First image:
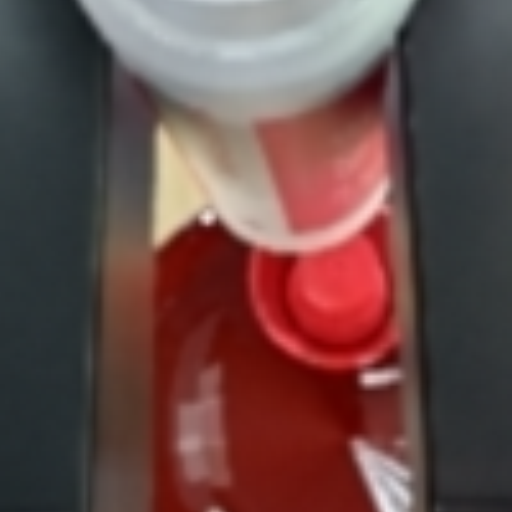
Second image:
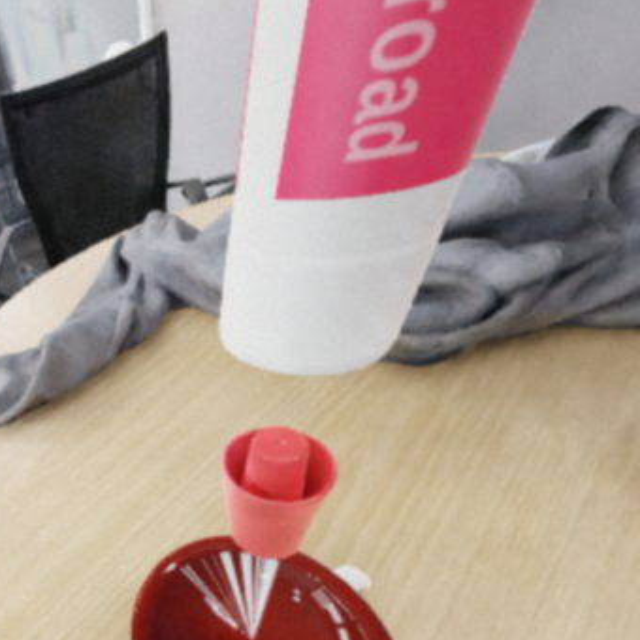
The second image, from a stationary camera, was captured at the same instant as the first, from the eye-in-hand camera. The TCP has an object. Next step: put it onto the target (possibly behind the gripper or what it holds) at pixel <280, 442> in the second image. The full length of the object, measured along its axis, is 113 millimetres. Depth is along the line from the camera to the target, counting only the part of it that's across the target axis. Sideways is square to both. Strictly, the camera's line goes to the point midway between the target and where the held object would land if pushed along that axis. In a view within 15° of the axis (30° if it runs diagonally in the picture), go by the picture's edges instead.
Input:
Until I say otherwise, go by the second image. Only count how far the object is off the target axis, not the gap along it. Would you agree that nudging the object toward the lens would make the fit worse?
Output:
Yes

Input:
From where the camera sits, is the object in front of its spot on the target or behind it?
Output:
in front

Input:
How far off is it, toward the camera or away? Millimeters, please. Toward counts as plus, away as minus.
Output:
+7.0 mm

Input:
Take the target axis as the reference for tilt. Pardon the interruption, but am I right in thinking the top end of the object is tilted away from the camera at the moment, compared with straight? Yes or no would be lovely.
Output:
Yes

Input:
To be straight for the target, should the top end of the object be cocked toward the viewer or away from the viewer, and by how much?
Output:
Toward the viewer, 5°

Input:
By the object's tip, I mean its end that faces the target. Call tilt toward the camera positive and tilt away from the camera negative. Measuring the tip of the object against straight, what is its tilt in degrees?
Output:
+5°

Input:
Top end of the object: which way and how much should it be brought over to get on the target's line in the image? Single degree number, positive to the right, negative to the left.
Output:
-3°
